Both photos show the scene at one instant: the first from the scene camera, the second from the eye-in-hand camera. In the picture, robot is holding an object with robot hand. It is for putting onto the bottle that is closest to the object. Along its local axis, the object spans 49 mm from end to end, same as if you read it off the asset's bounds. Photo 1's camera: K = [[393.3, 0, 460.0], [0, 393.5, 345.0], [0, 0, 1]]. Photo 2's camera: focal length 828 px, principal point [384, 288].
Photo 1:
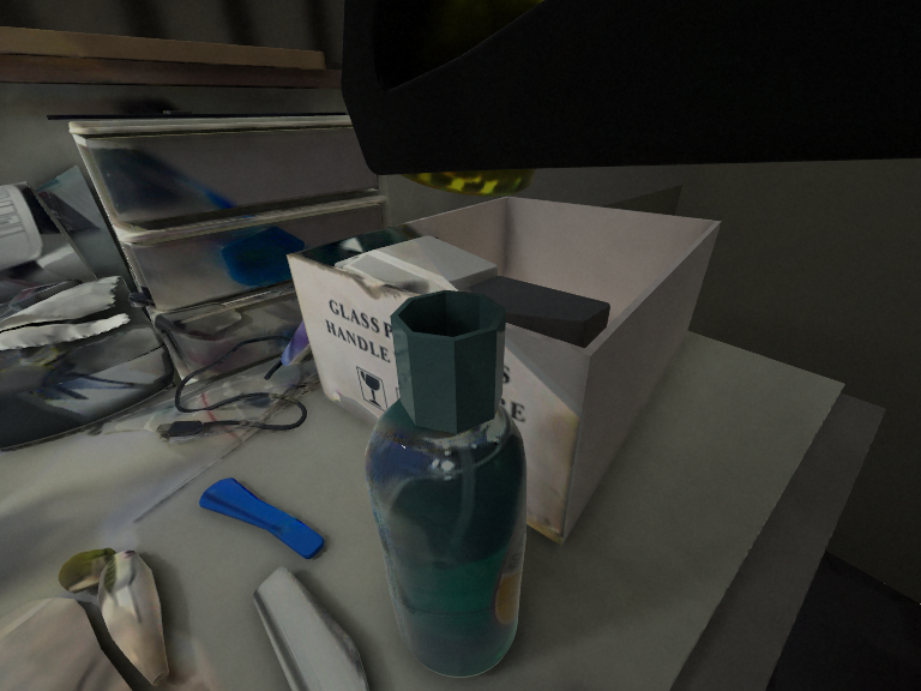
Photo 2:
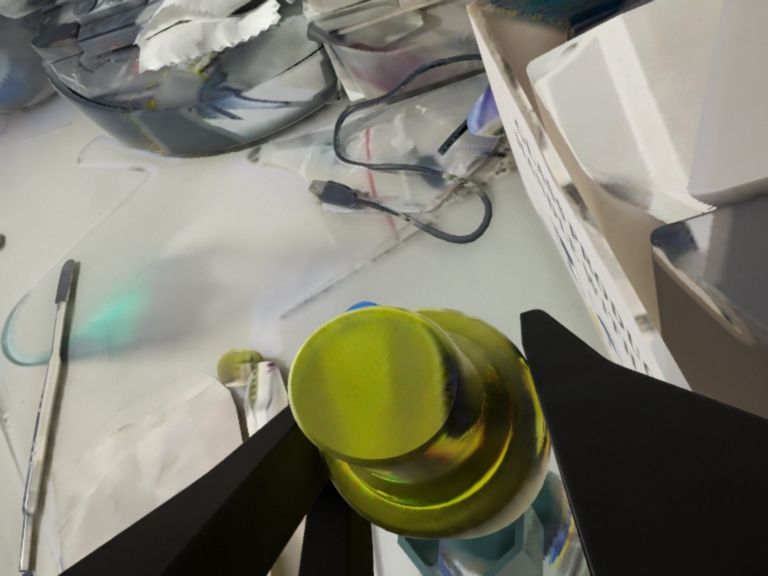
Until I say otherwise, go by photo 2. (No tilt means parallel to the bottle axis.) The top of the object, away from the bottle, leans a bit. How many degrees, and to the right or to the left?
4° to the right
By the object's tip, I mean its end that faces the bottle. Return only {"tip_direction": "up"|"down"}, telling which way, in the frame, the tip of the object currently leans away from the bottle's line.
{"tip_direction": "up"}
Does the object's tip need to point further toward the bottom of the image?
Yes
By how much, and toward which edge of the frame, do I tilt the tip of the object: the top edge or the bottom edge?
15° toward the bottom edge
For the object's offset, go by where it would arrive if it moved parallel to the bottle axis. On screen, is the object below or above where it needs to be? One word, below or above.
above
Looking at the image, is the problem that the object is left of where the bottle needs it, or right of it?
It's right of it.
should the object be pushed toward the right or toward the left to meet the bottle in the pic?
toward the left
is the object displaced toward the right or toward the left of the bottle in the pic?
toward the right
